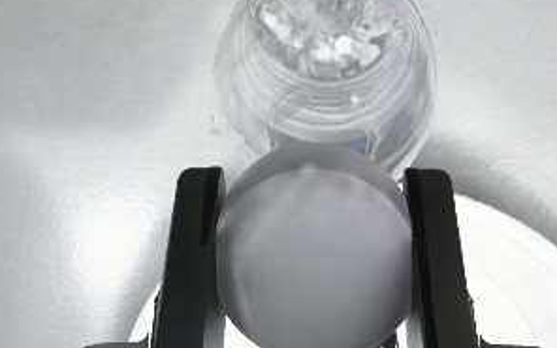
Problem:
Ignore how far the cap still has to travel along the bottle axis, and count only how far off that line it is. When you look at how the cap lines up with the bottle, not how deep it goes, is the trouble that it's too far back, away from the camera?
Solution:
No
